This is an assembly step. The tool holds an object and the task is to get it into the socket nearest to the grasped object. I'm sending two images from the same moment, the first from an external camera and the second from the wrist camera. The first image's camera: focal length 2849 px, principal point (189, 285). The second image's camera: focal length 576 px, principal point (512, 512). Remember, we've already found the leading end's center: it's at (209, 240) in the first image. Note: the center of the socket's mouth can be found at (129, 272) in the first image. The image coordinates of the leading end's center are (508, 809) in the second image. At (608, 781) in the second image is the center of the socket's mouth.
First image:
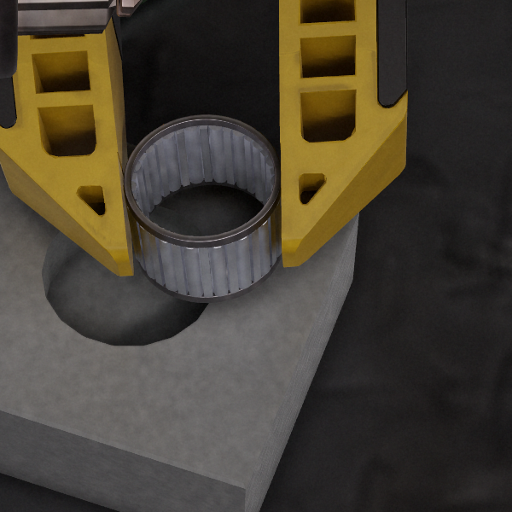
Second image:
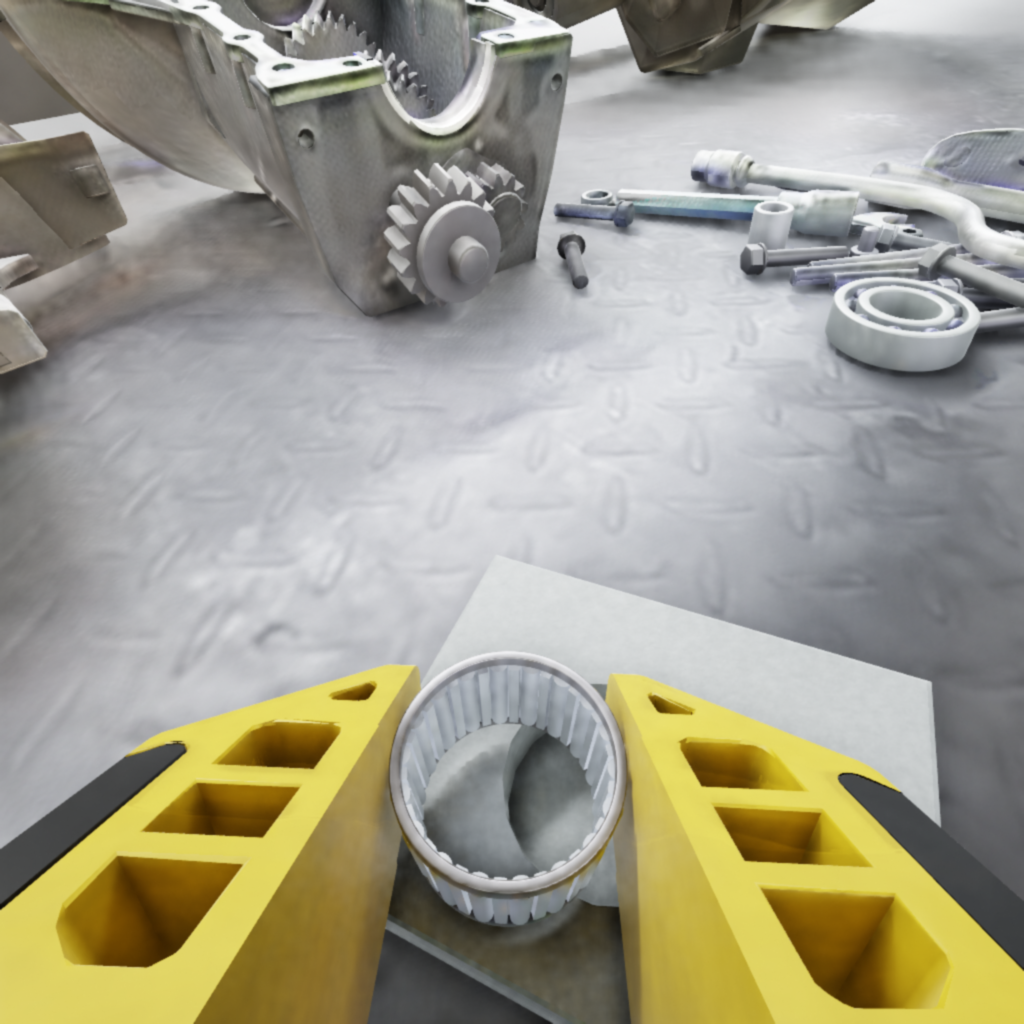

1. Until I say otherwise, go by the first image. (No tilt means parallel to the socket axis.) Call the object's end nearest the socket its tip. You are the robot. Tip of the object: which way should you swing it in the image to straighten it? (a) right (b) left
b

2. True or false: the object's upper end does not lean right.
true

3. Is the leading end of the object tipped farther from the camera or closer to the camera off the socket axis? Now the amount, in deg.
0°

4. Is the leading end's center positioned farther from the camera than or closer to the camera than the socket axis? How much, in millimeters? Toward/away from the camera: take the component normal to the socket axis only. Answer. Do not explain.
5.9 mm farther

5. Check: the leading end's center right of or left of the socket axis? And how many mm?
16.6 mm right

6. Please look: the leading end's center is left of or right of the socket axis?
right
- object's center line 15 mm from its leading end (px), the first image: (204, 198)
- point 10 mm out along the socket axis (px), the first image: (128, 245)
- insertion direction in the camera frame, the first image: [-0.01, 0.56, 0.83]
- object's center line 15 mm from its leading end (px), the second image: (508, 775)
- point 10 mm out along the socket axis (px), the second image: (611, 757)
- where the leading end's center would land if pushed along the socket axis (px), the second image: (509, 815)
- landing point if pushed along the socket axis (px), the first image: (209, 249)
